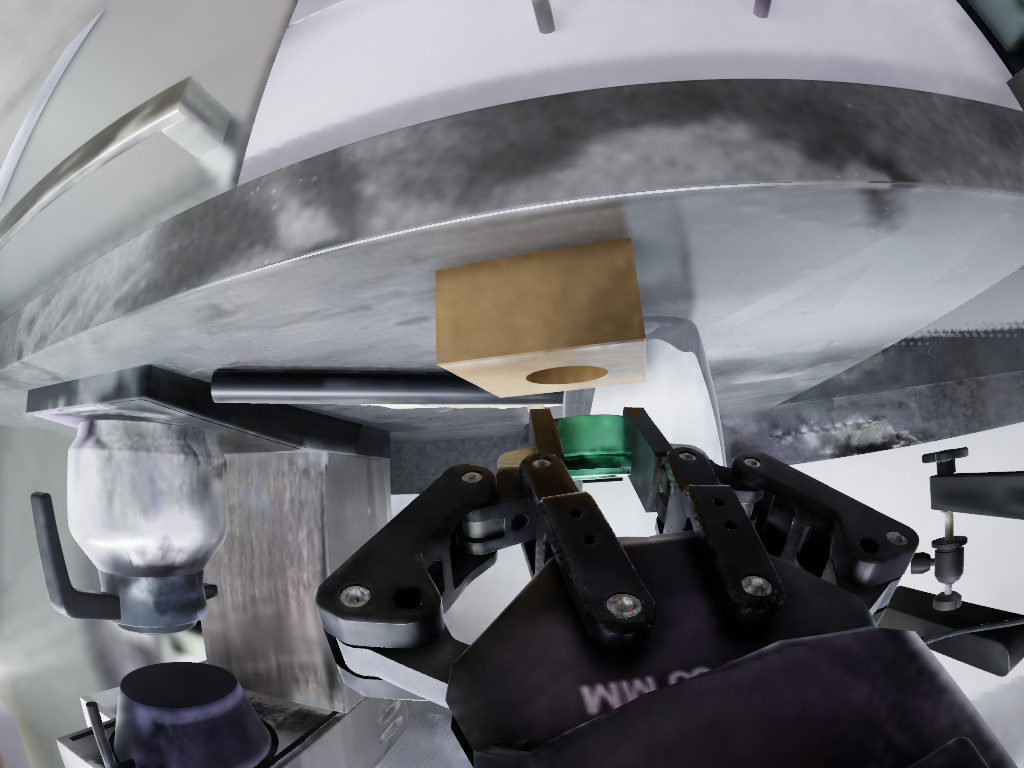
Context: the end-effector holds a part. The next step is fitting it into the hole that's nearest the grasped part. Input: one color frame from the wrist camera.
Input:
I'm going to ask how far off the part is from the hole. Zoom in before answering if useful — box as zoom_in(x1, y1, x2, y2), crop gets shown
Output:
zoom_in(460, 260, 700, 500)
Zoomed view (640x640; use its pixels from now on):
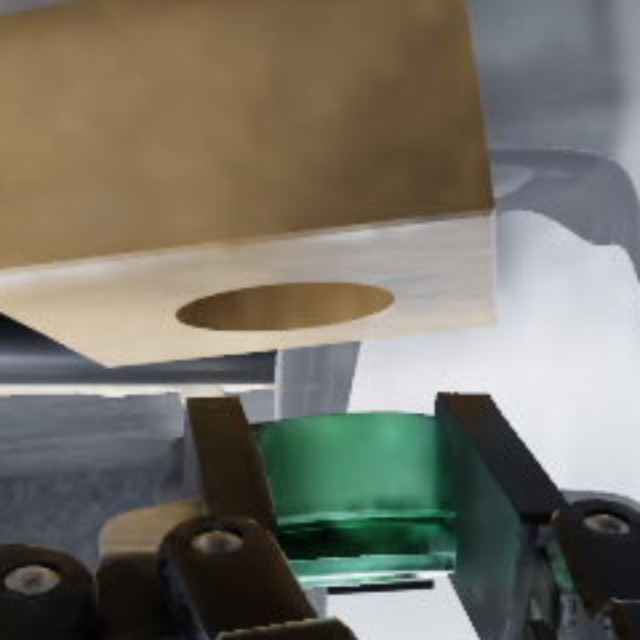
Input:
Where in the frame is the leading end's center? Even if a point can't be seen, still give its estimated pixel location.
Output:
(338,431)
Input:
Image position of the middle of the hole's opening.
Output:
(285,308)
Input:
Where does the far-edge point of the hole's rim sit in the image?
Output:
(288,330)
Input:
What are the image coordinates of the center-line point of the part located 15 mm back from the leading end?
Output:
(345,543)
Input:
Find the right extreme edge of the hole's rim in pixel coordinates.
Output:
(395,299)
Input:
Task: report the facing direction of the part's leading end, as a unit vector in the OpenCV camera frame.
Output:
[-0.03, -0.97, 0.25]
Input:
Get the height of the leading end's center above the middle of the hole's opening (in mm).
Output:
21 mm
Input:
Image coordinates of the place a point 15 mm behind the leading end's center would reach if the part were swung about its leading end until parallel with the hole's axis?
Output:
(346,543)
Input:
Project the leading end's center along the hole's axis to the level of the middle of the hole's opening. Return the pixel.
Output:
(326,281)
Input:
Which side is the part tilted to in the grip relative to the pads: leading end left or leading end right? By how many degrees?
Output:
0 degrees
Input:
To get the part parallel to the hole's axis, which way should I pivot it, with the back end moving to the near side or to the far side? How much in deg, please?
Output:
far side, 3 degrees
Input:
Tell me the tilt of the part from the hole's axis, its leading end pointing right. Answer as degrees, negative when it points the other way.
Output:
1
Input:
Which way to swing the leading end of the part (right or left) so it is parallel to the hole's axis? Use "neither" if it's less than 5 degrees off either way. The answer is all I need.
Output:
neither
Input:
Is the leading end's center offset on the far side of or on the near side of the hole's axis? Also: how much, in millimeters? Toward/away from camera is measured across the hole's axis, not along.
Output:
near side, 16 mm
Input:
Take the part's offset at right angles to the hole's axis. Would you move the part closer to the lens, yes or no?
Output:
No
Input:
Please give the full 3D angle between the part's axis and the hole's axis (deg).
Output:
3 degrees
